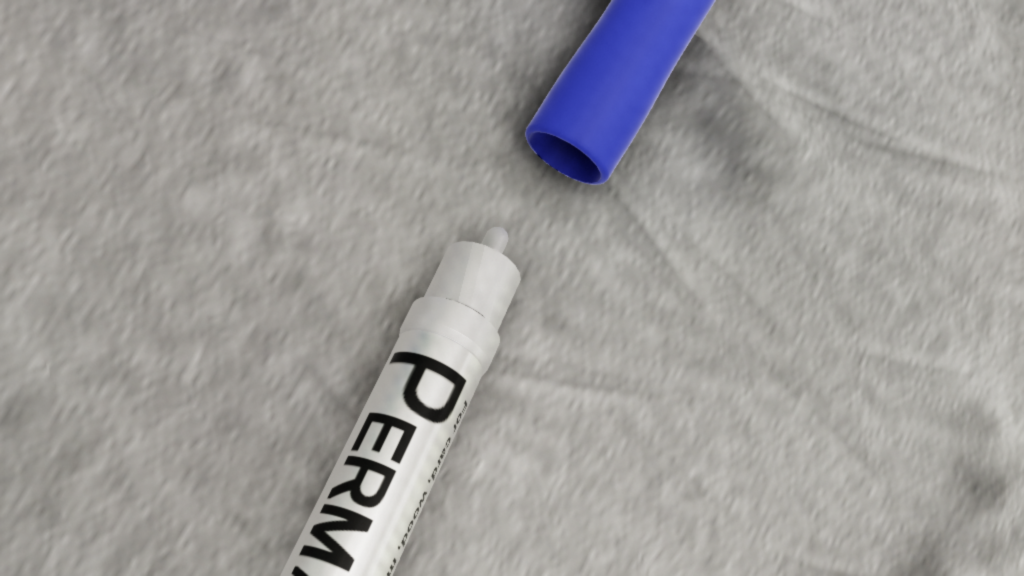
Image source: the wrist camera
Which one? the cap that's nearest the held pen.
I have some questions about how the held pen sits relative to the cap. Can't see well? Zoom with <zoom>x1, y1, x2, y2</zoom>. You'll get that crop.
<zoom>260, 30, 720, 490</zoom>
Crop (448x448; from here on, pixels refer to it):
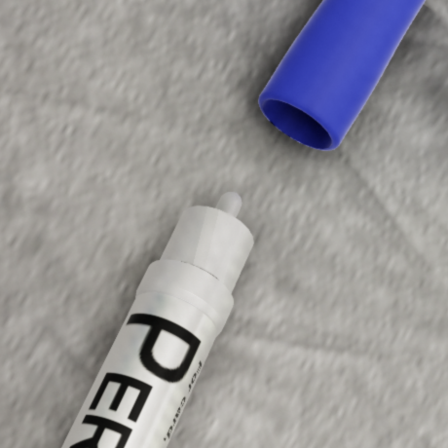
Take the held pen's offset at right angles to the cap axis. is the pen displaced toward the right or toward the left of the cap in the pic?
toward the left
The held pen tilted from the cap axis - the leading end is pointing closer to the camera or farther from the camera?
Farther
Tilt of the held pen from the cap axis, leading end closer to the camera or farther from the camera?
Farther
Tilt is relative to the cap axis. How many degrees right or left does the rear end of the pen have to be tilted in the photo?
6° left.
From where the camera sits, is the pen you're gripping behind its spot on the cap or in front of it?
In front
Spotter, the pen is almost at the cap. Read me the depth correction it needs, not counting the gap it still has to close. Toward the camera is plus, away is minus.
-4.7 mm
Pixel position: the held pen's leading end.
(234, 194)
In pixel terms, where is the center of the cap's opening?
(296, 124)
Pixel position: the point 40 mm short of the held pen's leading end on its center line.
(138, 397)
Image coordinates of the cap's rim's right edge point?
(331, 146)
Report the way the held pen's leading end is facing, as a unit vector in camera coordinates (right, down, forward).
[0.36, -0.80, 0.48]
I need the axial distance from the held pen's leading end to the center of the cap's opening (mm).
18.2 mm
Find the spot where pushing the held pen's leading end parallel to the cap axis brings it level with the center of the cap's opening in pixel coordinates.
(289, 108)
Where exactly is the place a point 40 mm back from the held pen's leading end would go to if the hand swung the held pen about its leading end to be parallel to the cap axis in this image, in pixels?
(106, 396)
